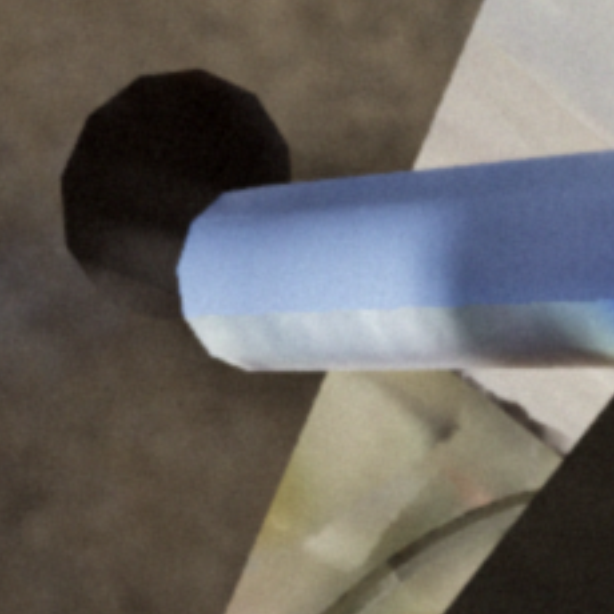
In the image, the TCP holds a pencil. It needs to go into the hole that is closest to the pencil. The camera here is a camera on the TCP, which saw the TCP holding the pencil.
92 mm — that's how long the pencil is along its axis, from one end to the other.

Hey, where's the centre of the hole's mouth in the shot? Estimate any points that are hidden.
(179, 194)
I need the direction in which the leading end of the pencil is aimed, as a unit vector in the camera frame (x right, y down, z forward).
[-0.62, 0.11, 0.78]
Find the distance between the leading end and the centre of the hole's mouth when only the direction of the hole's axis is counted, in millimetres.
8.6 mm
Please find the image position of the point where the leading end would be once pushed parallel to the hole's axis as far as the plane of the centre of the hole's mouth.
(180, 253)
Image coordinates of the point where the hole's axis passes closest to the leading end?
(255, 216)
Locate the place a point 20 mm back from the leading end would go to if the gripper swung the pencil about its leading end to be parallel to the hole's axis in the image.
(473, 350)
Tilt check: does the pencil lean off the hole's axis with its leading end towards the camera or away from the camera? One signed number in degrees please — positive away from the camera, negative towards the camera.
-5
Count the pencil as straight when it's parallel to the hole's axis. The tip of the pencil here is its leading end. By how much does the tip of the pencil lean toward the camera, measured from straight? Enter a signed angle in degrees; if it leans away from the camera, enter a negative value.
5°
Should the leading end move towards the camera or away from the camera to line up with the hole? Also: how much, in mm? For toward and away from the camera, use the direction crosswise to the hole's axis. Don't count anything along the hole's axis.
Towards, 1.0 mm
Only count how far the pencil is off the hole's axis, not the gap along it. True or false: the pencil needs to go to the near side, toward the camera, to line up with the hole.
True
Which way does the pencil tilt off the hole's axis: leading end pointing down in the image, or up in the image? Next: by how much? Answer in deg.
Down, 12°
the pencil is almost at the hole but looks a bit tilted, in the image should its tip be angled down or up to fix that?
its tip should be angled up.
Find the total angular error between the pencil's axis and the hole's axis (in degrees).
13°
